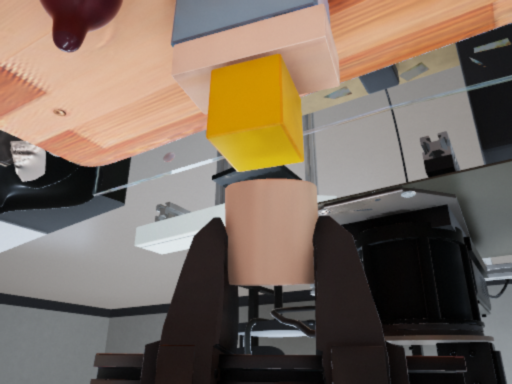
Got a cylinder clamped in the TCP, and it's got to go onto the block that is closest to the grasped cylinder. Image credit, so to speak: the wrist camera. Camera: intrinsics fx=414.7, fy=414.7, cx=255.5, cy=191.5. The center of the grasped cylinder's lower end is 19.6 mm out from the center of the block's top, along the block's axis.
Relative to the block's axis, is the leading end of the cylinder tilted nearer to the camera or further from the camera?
Nearer
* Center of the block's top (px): (257, 151)
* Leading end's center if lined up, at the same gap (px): (257, 200)
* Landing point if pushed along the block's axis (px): (270, 134)
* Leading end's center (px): (270, 187)
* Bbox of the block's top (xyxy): [204, 123, 305, 173]
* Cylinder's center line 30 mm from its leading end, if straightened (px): (271, 280)
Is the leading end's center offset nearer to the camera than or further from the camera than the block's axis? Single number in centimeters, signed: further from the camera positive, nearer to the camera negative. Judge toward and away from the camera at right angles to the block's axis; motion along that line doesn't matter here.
-1.14
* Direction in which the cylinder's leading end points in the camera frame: [-0.02, -0.99, 0.17]
